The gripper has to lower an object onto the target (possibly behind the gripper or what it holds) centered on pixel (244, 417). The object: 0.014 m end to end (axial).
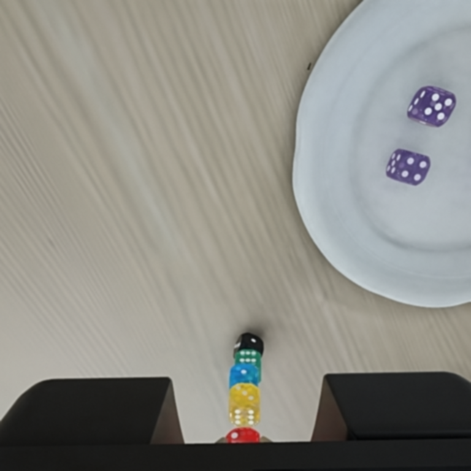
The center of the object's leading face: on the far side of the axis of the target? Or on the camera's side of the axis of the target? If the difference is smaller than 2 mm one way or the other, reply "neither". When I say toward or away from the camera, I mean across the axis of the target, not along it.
neither
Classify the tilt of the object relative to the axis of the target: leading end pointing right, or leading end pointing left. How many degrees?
3° left
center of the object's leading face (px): (243, 438)
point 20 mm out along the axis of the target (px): (243, 458)
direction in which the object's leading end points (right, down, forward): [0.00, -0.36, 0.93]
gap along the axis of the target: 1.02 cm
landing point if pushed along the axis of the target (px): (244, 418)
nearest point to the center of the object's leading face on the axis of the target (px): (243, 437)
